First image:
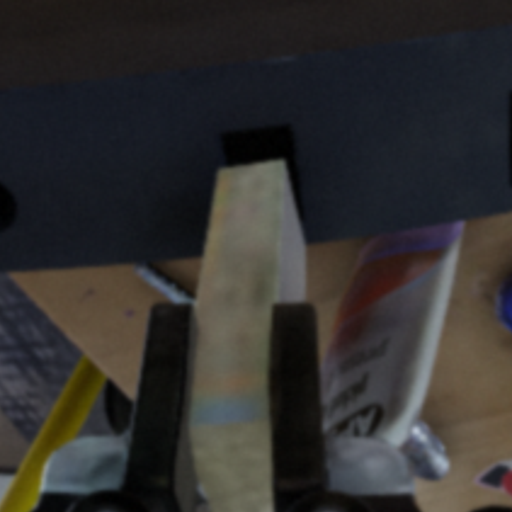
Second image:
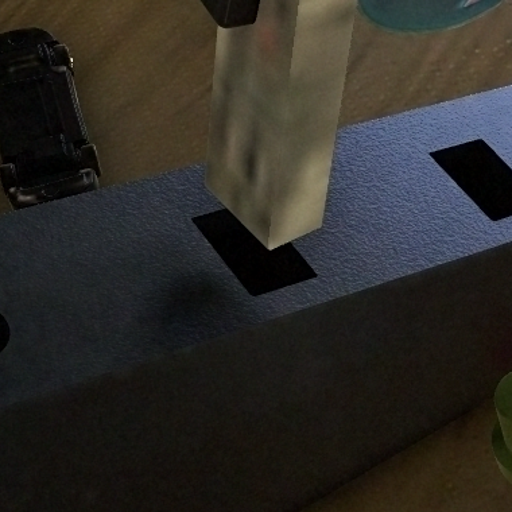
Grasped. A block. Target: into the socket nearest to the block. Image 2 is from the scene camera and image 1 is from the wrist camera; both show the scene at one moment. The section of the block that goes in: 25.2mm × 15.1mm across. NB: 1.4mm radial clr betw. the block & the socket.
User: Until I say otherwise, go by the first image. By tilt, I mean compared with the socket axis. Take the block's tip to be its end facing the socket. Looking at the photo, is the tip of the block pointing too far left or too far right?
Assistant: It's pointing too far right.
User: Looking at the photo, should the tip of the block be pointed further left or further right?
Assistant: It should be pointed further left.
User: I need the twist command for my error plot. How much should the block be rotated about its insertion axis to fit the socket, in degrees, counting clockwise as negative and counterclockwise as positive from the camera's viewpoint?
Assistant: -5°
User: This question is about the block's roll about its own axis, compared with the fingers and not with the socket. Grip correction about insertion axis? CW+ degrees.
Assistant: +10°
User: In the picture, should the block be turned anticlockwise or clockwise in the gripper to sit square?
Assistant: clockwise
